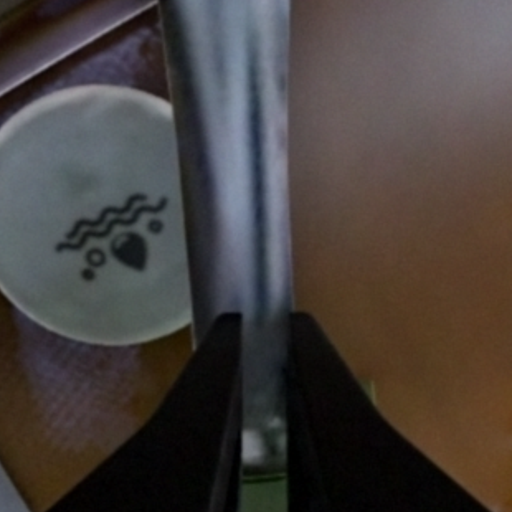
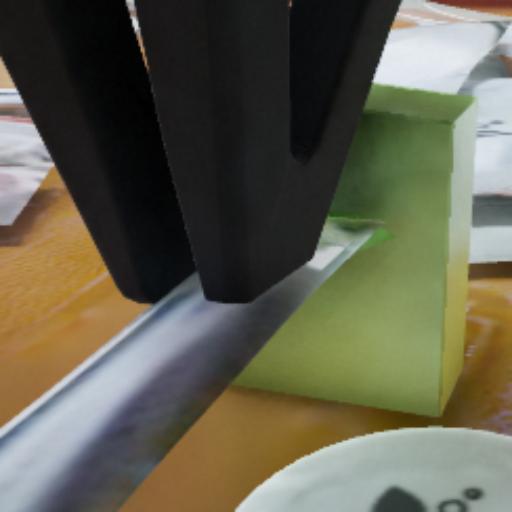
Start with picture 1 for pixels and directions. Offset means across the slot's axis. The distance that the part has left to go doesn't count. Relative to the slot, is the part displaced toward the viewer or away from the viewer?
Toward the viewer

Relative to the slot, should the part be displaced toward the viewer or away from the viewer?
Away from the viewer
